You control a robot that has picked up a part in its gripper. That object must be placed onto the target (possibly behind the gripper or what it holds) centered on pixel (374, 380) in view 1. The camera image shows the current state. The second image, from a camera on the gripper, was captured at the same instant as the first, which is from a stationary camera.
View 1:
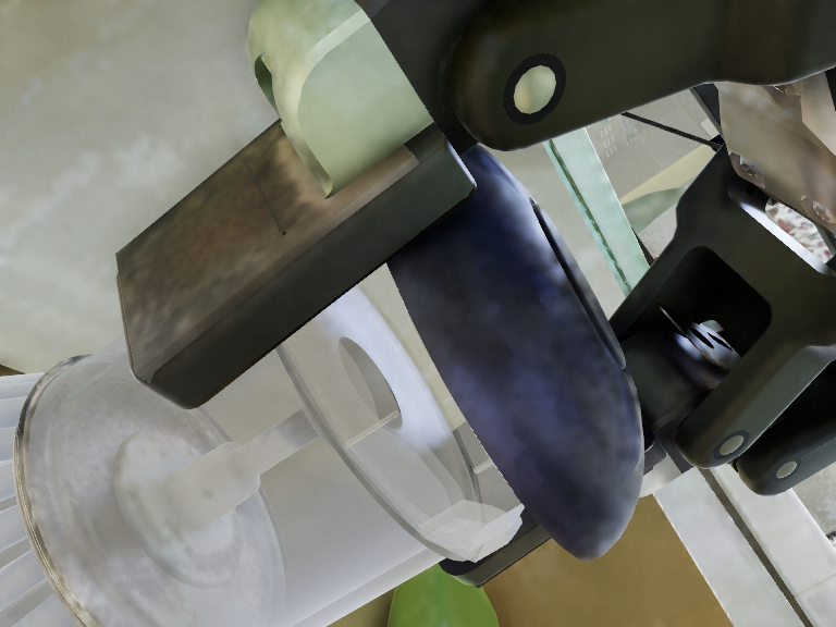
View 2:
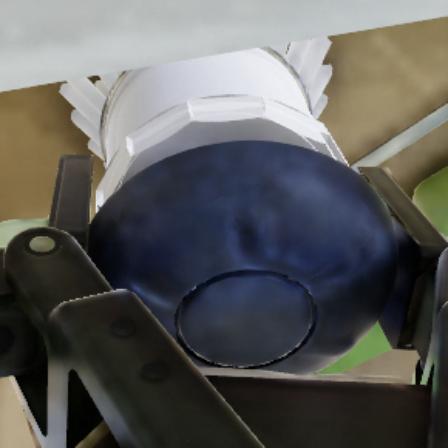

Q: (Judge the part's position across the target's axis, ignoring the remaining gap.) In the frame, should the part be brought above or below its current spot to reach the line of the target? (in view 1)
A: Above

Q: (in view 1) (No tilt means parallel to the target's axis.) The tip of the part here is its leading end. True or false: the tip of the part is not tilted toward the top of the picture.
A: False

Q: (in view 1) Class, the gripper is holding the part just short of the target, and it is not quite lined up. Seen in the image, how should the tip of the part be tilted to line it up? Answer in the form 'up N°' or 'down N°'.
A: down 5°

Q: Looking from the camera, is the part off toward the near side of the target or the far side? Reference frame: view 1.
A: Near side

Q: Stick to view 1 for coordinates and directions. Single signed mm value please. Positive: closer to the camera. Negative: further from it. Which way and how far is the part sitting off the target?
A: 1.9

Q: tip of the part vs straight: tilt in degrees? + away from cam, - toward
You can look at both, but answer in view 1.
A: +4°
